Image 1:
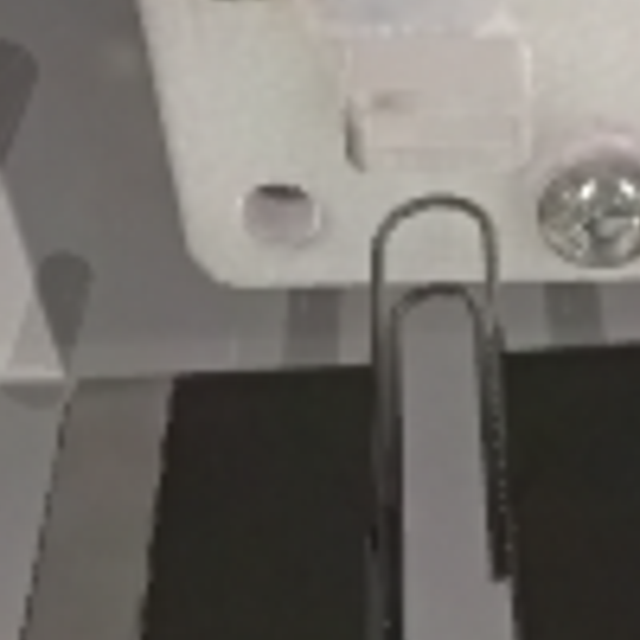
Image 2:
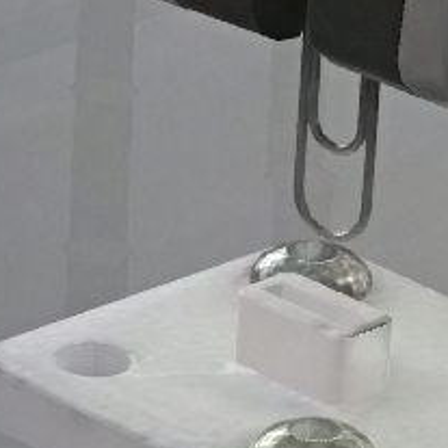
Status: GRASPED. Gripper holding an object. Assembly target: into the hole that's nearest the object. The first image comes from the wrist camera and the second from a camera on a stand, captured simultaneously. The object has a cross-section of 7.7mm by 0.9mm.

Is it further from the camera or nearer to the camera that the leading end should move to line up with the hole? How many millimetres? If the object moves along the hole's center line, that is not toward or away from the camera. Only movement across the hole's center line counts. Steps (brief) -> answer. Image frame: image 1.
Image 1: leading end at [431, 196], hole at [438, 133]
Image 2: leading end at [329, 241], hole at [314, 304]
Let g be the gap along the axis, d the offset away from image 1's camera, and s the offset to the right in image 1
s ≈ -0.5 mm
In image 1 it looks 4.0 mm out along the axis: 0.62 g + 0.79 d = 4.0
In image 2 it looks 5.1 mm out along the axis: 0.91 g + 0.29 d + 0.28 s = 5.1
Solving: g = 5.5 mm, d = 0.7 mm
Final answer: 0.7 mm nearer

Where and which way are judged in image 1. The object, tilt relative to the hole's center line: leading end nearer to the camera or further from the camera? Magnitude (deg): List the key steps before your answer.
If it were straight, the object would be seen about 41° from end-on
It's seen about 42° from end-on
Its tail end leans 42 - 41 = 1° further from the camera, so its leading end points nearer to the camera
Final answer: 1 degree nearer

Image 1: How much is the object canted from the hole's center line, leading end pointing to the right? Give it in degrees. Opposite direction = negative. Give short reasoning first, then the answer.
Leading end at [431, 196]
30 mm back along its center line: [448, 631]
If it were straight, that would be at [436, 624]
The difference has a component of 12.3 px to the right
At about 21.62 px/mm, that's 12.3 / 21.62 = 0.6 mm
Its tail end leans asin(0.6 / 30) = 1° that way, so its leading end points to the left
Final answer: -1

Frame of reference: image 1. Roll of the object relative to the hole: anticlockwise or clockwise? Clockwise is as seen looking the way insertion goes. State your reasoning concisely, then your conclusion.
Across its leading end, its midline runs from [386, 203] to [476, 190]
Matched to the hole, that would run from [385, 198] to [477, 195]
So it's rolled about 8° anticlockwise
Final answer: Anticlockwise

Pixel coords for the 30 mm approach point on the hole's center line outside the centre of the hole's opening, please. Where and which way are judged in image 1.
[445, 513]

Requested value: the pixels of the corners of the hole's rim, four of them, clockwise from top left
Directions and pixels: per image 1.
[364, 121], [512, 117], [512, 144], [366, 148]

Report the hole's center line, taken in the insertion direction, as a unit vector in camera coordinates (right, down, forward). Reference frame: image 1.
[-0.02, -0.65, 0.76]

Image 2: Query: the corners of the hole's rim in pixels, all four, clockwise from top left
[262, 288], [282, 281], [367, 320], [347, 327]

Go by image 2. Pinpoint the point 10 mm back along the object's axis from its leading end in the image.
[337, 127]

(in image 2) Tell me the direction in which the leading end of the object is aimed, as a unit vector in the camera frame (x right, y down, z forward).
[-0.08, 0.92, 0.38]

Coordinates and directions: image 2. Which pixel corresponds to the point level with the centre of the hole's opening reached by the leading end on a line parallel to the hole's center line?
[325, 304]

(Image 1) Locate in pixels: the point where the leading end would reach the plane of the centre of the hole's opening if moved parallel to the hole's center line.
[431, 142]

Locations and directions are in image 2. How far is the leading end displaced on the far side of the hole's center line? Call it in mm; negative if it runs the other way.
0.2
